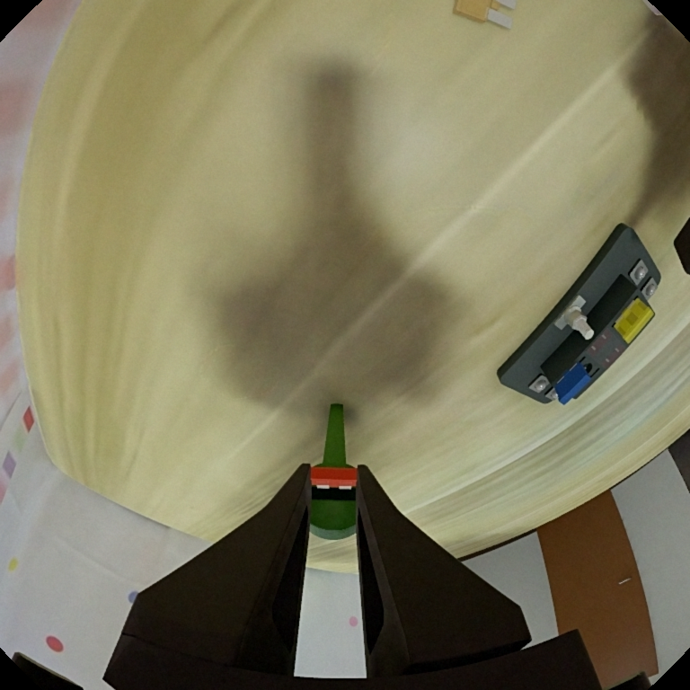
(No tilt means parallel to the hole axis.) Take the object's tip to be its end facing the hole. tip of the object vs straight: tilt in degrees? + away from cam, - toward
+10°
